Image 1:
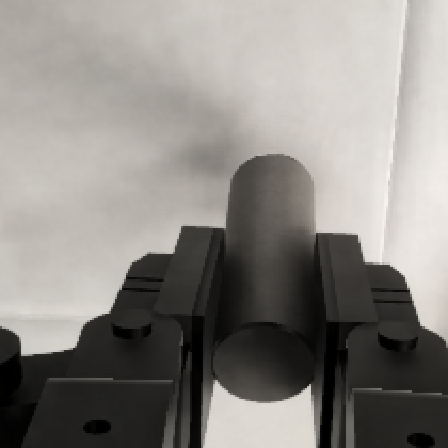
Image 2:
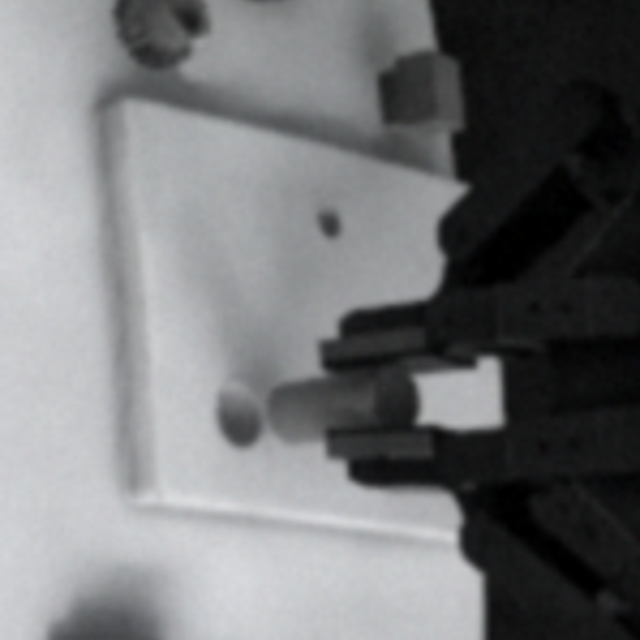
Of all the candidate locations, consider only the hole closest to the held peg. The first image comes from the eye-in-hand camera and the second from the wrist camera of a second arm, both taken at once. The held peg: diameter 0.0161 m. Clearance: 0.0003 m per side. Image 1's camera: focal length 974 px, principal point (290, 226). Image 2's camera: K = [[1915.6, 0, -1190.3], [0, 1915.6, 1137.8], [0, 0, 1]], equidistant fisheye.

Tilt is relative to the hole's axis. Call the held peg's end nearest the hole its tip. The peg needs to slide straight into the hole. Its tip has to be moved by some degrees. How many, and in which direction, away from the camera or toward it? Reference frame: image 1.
10.6 degrees, away from the camera.
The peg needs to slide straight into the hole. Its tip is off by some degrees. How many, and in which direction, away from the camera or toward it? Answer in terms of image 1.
10.6 degrees, toward the camera.
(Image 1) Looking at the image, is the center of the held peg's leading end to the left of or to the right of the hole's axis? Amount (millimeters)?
0.0 mm
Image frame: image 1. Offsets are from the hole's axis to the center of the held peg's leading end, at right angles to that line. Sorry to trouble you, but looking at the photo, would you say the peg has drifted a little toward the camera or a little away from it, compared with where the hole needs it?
toward
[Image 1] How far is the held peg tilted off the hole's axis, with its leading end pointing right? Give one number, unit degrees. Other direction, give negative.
0.8
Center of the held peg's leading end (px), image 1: (272, 189)
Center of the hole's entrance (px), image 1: (272, 192)
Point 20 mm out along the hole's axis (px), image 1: (271, 231)
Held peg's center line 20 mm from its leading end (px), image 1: (269, 250)
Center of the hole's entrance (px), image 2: (239, 415)
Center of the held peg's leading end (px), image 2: (290, 414)
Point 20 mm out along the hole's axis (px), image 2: (289, 411)
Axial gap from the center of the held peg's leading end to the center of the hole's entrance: 14.0 mm
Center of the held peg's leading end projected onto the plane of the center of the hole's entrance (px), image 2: (255, 417)
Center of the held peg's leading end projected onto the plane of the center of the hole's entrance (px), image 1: (273, 164)
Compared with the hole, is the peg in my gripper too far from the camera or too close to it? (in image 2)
It's too far from the camera.
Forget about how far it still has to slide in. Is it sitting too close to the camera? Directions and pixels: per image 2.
No
